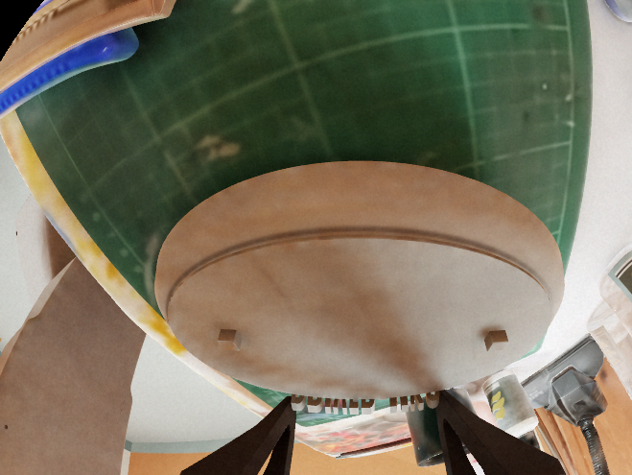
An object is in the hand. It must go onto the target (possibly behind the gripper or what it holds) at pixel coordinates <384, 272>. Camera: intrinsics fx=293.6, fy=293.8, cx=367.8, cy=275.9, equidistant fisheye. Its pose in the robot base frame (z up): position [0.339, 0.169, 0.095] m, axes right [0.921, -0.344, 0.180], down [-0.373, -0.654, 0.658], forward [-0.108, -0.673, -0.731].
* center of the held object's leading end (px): (358, 318)
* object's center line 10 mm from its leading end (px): (358, 342)
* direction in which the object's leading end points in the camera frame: [-0.02, -0.75, 0.67]
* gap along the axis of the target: 25.5 mm
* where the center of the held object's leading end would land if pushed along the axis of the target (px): (348, 272)

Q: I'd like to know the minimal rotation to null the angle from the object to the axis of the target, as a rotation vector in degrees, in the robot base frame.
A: [-3, 11, 0]

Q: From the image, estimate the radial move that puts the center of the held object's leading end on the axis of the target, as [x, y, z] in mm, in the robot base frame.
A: [13.4, -8.0, 0.0]

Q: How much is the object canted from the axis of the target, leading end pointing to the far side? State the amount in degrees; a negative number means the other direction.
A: -4.4

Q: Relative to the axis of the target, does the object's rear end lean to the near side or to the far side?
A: far side

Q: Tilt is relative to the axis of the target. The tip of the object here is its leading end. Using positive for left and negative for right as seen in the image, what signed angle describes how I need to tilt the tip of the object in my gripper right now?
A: 10.3°

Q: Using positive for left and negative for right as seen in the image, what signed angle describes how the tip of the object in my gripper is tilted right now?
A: -10.3°

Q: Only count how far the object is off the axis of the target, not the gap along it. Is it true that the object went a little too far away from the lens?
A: No

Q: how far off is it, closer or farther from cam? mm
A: closer, 5.7 mm

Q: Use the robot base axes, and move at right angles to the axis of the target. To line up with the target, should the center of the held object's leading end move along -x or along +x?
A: +x

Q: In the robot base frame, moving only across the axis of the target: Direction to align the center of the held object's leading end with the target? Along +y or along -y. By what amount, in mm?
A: 8.0 mm -y
